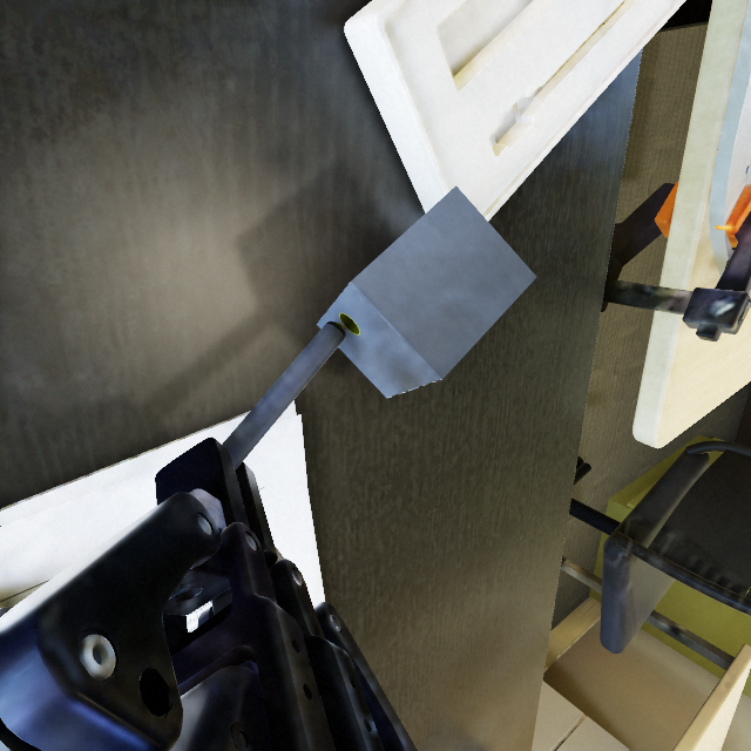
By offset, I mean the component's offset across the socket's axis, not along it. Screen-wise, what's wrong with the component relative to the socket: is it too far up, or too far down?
It's too far up on the screen.
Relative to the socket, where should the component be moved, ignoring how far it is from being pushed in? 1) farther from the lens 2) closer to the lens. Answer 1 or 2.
2
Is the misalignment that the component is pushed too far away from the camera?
Yes
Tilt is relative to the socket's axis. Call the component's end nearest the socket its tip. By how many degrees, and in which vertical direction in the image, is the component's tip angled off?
6° up
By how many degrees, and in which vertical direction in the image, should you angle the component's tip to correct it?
6° down
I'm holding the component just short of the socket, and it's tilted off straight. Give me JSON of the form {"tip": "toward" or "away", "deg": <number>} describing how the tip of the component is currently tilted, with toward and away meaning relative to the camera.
{"tip": "away", "deg": 5}
